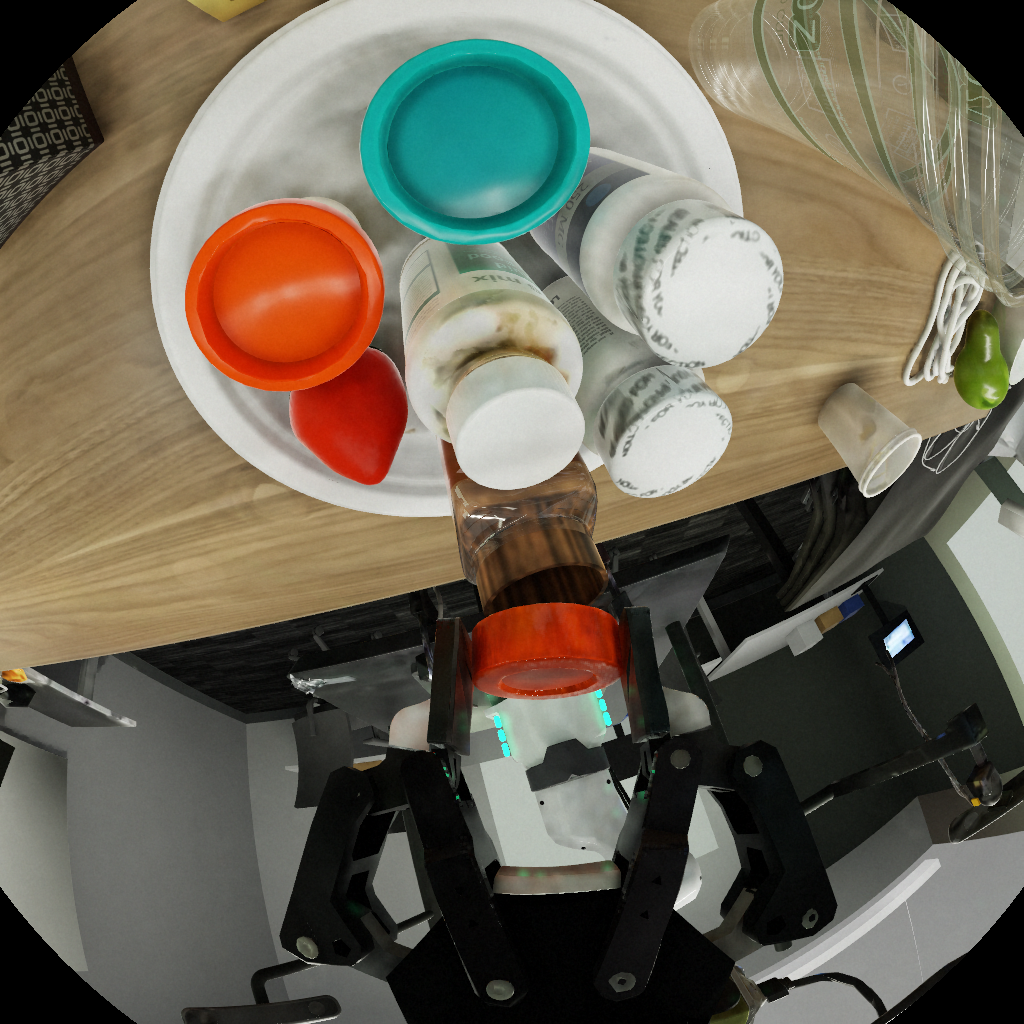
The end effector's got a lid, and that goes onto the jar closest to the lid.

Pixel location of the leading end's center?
(545, 634)
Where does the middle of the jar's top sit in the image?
(547, 599)
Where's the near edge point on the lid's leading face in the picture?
(534, 603)
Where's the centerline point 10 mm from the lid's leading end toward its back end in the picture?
(547, 666)
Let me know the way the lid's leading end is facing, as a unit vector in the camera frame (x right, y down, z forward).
[-0.02, -0.78, 0.62]
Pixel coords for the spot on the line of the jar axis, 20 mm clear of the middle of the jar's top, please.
(569, 663)
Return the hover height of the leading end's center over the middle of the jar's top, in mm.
5
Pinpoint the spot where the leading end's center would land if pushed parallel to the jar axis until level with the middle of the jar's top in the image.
(540, 618)
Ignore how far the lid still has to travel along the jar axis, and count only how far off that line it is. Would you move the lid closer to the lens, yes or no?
Yes
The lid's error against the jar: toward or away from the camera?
Away
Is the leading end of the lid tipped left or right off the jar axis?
Right
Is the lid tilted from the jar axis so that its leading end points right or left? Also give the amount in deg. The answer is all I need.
13 deg right
